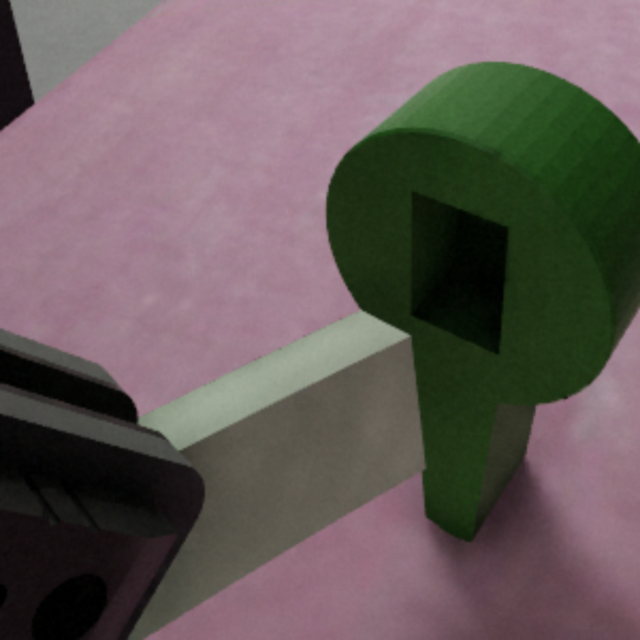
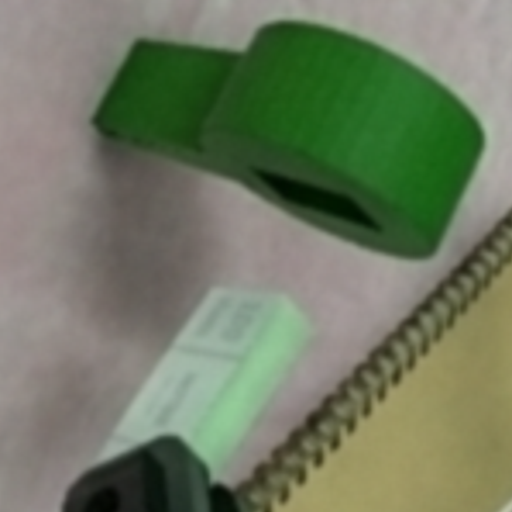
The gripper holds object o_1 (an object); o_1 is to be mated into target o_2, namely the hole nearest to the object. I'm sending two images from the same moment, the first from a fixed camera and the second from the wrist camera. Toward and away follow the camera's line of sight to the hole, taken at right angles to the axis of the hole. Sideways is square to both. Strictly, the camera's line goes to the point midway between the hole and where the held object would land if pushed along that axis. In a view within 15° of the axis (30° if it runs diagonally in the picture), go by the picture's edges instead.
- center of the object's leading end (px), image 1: (392, 388)
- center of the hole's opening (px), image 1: (456, 274)
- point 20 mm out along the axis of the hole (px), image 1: (380, 363)
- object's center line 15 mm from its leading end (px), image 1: (297, 443)
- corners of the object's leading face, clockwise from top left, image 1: (360, 309), (410, 335), (425, 468), (376, 435)
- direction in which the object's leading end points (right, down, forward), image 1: [0.78, -0.26, 0.57]
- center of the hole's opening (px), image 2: (315, 198)
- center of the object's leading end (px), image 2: (262, 307)
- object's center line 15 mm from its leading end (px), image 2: (219, 375)
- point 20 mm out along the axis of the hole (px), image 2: (265, 299)
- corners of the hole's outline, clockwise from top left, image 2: (244, 164), (350, 196), (386, 233), (284, 200)
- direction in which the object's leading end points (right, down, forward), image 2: [0.48, -0.79, 0.38]
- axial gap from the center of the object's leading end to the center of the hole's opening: 21 mm
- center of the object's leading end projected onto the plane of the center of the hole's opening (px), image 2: (314, 203)
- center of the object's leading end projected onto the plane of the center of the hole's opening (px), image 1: (472, 291)
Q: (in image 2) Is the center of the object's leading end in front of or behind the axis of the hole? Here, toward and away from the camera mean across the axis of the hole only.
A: behind
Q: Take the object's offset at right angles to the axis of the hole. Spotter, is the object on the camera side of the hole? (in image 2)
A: No
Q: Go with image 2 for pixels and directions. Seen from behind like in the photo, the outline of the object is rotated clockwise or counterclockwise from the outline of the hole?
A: counterclockwise
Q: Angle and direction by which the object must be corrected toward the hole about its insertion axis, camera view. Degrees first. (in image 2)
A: 14° clockwise
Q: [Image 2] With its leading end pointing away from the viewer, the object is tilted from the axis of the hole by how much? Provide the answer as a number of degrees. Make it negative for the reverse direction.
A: 17
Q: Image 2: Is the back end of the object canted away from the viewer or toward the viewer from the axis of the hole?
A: toward
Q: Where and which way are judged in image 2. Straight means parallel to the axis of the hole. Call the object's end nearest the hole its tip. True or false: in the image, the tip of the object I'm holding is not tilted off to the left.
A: True
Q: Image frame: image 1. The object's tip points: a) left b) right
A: b
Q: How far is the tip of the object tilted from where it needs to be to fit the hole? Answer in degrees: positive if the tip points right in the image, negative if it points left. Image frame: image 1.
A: +17°
